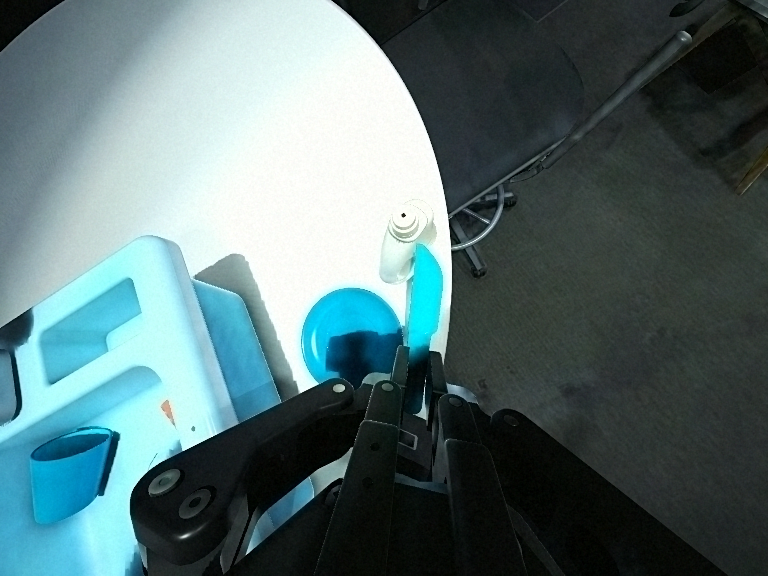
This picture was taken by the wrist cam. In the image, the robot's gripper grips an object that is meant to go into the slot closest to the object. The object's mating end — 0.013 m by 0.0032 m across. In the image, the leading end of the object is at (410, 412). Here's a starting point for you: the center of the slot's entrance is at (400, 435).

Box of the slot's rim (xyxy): [385, 424, 415, 448]
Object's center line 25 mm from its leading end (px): (414, 378)
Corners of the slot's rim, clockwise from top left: (388, 424), (415, 436), (413, 448), (385, 435)
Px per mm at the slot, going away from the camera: 1.3
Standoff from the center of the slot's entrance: 18.9 mm
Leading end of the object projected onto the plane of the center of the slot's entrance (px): (402, 435)

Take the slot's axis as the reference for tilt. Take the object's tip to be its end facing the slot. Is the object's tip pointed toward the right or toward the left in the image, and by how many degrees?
Toward the right, 10°

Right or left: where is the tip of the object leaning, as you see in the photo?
right

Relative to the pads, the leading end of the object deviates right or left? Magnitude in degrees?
1 degree right

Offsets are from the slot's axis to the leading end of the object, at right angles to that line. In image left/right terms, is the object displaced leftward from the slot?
No

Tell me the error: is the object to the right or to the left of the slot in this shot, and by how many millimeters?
To the right, 1.4 millimeters

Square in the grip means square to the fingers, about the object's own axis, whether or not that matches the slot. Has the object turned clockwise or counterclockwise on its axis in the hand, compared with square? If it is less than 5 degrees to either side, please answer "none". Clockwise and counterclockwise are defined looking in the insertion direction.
none

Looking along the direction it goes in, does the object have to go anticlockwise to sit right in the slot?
No

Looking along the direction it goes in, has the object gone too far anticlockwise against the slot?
Yes
